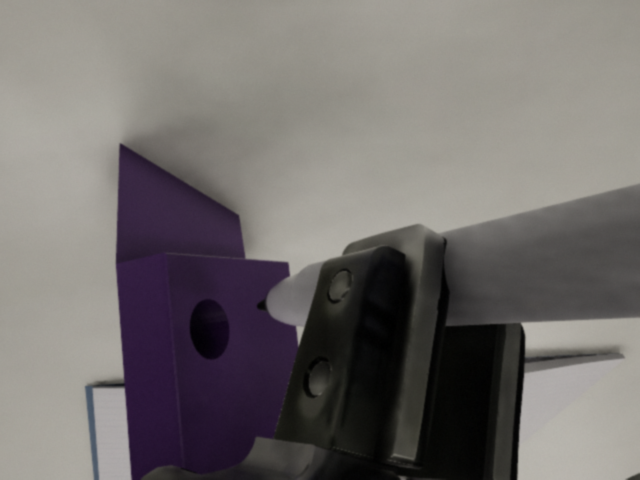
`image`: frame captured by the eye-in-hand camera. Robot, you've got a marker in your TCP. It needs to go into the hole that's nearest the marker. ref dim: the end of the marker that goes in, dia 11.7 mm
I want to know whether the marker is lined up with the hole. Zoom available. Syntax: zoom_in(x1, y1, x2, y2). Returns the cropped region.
zoom_in(120, 170, 370, 420)
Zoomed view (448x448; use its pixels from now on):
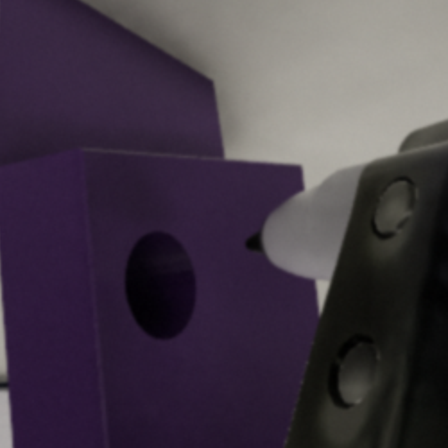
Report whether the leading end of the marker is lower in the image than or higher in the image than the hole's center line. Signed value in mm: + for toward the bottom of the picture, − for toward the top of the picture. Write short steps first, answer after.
Leading end at (254, 243), hole at (162, 284)
Gap along the axis ≈ 13.2 mm
Pushed straight in, it lands at (186, 253)
Its miss has a component of 27.0 px toward the top of the picture
Scale that way ≈ 6.48 px/mm
Offset = 27.0 / 6.48 = 4.2 mm
Final answer: -4.2
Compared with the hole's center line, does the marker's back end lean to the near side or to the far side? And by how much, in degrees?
25° to the near side
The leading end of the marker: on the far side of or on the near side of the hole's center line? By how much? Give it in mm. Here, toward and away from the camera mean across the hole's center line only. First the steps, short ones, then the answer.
Leading end at (254, 243), hole at (162, 284)
Gap along the axis ≈ 13.2 mm
Pushed straight in, it lands at (186, 253)
Its miss has a component of 27.7 px to the far side
Scale that way ≈ 4.14 px/mm
Offset = 27.7 / 4.14 = 6.7 mm
Final answer: 6.7 mm to the far side
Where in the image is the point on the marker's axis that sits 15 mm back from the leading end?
(307, 235)
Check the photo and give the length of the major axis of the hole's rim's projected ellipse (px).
109
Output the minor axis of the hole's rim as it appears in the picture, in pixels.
70
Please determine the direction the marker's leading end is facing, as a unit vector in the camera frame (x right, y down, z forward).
[-0.58, 0.16, 0.80]
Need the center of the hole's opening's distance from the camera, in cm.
16.1 cm
